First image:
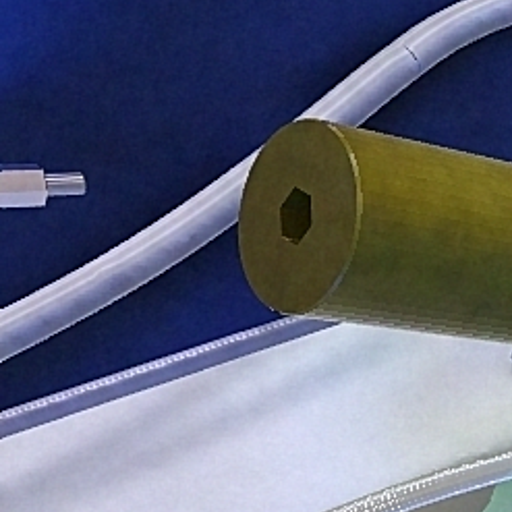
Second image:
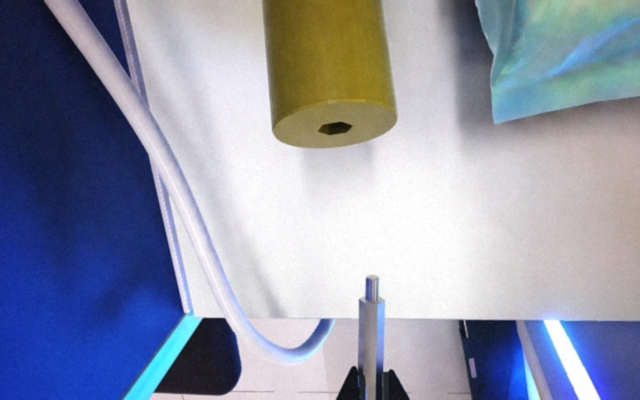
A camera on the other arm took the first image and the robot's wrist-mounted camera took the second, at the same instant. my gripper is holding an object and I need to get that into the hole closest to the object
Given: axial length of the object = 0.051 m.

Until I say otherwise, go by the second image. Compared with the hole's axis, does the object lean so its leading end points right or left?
Right
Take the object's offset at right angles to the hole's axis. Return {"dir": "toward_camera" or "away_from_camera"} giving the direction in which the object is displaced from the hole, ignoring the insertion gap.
{"dir": "toward_camera"}
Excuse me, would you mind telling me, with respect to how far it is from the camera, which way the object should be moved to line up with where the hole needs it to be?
Farther from the camera
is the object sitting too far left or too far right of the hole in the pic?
too far right
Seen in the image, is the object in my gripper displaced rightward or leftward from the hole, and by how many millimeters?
Rightward, 4.5 mm
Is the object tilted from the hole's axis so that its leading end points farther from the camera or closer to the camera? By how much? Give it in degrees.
16° closer
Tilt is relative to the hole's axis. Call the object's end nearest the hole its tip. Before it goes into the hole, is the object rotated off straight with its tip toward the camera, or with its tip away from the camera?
It's rotated with its tip toward the camera.
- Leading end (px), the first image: (82, 183)
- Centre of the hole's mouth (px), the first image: (295, 216)
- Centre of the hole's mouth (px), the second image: (335, 128)
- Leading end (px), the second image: (372, 276)
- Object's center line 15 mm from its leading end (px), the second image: (371, 343)
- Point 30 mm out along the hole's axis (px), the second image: (349, 258)
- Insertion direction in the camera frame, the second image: [-0.10, -0.98, 0.18]
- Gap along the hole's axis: 34.3 mm
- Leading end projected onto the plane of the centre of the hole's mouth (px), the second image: (354, 125)
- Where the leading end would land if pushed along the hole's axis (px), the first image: (313, 223)
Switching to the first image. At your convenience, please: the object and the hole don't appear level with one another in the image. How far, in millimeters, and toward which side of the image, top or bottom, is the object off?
Toward the bottom, 0.6 mm
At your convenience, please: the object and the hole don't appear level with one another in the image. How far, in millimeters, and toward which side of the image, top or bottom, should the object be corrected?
Toward the top, 0.6 mm
